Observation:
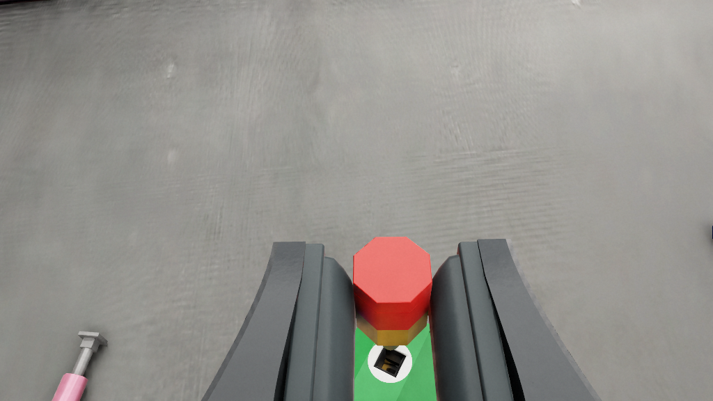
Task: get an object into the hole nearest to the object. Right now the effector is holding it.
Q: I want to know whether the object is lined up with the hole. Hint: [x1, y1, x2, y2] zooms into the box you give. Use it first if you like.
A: [330, 260, 470, 400]
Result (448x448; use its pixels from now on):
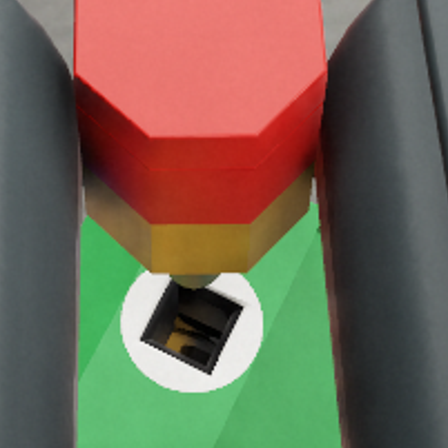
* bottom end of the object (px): [193, 268]
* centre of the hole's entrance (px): [192, 321]
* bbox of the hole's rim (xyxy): [143, 275, 240, 370]
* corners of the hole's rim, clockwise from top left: [176, 275], [240, 306], [208, 370], [143, 337]
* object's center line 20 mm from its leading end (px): [195, 152]
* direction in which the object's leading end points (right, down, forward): [0.04, 0.63, 0.77]
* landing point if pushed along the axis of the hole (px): [194, 359]
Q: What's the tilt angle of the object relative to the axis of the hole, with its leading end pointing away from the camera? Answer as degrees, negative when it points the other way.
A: -0.9
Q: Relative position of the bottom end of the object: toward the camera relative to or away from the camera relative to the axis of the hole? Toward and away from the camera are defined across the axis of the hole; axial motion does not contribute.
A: toward
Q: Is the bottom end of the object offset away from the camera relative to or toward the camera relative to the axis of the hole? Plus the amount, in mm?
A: 3.5 mm toward
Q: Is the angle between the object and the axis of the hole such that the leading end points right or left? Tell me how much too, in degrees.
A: 0.7 degrees left
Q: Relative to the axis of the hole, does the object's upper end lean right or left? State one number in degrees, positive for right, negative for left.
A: +0.7
